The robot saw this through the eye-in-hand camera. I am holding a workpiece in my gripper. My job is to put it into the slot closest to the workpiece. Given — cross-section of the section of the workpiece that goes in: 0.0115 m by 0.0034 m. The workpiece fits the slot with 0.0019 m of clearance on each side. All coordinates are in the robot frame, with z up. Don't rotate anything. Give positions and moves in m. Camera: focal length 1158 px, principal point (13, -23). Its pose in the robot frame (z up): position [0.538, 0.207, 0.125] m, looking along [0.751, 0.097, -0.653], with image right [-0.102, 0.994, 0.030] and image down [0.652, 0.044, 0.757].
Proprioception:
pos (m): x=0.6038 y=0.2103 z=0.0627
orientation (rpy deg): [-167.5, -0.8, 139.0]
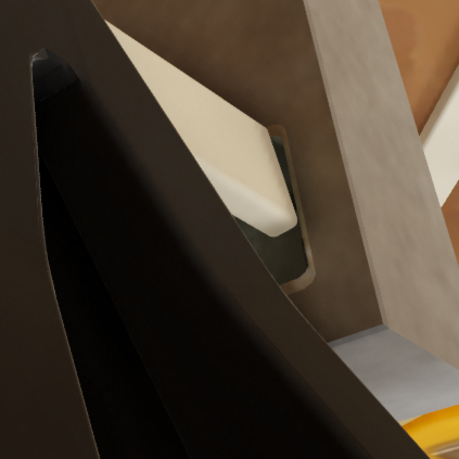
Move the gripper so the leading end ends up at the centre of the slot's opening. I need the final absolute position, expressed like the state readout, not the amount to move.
x=0.6059 y=0.2097 z=0.0648
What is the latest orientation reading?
[-167.5, -0.8, 139.0]
